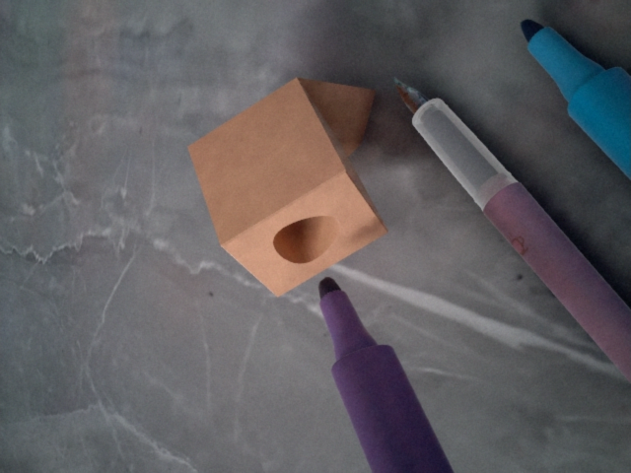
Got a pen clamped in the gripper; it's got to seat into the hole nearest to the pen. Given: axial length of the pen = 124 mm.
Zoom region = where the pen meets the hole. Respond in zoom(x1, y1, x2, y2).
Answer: zoom(230, 180, 520, 470)
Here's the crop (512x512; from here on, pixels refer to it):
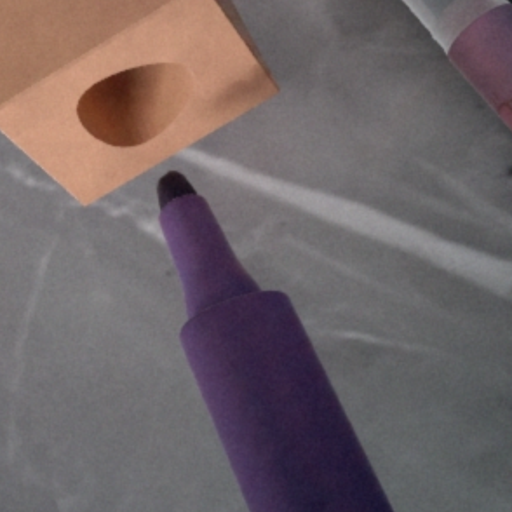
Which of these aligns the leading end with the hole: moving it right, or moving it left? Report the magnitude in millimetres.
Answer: left, 0.3 mm
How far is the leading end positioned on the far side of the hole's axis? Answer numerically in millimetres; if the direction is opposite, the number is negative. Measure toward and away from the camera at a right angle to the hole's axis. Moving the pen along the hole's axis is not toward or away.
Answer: 5.3
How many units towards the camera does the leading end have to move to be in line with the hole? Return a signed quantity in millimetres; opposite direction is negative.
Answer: 5.3
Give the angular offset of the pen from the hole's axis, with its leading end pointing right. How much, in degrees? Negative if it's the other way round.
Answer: 0
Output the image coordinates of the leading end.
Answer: [167, 171]
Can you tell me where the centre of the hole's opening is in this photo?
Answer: [136, 104]
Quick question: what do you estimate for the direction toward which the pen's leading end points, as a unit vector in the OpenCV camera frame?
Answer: [-0.33, -0.72, 0.62]
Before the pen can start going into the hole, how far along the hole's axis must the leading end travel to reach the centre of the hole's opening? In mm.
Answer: 9.2 mm
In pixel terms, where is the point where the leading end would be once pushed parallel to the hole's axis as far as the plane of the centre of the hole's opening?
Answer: [146, 124]
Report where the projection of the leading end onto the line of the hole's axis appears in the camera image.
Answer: [157, 152]
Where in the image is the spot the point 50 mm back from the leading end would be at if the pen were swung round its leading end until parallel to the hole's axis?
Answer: [308, 489]
